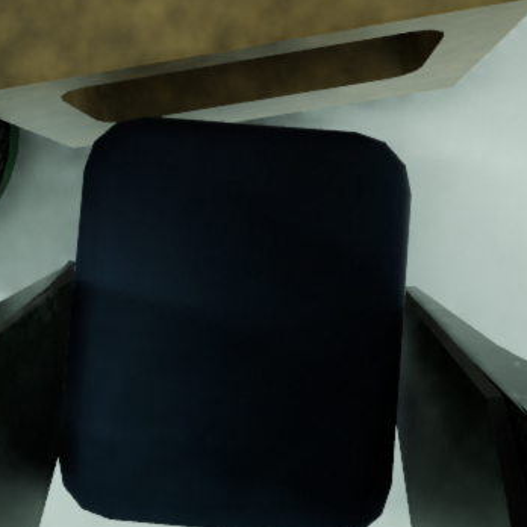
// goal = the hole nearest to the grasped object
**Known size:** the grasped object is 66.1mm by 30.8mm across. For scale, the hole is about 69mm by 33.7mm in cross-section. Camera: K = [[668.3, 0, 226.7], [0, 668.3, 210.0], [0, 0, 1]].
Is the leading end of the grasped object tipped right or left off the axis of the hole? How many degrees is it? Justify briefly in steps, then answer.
Leading end at [250, 131]
50 mm back along its center line: [232, 364]
If it were straight, that would be at [284, 363]
The difference has a component of 51.7 px left
At about 4.71 px/mm, that's 51.7 / 4.71 = 11.0 mm
Its tail end leans asin(11.0 / 50) = 13° that way, so its leading end points right
So: right, 13°
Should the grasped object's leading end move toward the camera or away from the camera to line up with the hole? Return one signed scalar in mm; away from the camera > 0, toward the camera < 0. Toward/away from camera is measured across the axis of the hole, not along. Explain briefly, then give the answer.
Leading end at [250, 131], hole at [251, 82]
Gap along the axis ≈ 6.9 mm
Pushed straight in, it lands at [246, 100]
Its miss has a component of 16.3 px away from the camera
Scale that way ≈ 1.1 px/mm
Offset = 16.3 / 1.1 = 14.8 mm
So: -14.8
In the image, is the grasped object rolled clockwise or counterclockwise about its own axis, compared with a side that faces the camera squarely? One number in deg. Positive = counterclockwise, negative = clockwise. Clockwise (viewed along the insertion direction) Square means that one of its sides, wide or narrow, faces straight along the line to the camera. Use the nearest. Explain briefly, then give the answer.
Across its leading end, its midline runs from [128, 122] to [374, 141]
Square to the camera, that would run from [128, 122] to [374, 141]
So it's rolled about 0°
So: 0
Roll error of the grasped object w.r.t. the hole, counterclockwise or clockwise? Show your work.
Across its leading end, its midline runs from [128, 122] to [374, 141]
Matched to the hole, that would run from [130, 124] to [376, 139]
So it's rolled about 5° clockwise
So: clockwise
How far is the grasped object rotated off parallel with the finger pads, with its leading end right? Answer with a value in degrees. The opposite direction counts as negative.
1
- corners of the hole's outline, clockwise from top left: [49, 93], [452, 24], [416, 74], [105, 125]
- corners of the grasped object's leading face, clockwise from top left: [116, 110], [387, 130], [363, 149], [137, 132]
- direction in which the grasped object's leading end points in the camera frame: [0.08, -1.00, 0.05]
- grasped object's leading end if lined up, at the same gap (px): [256, 117]
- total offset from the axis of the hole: 14.9 mm
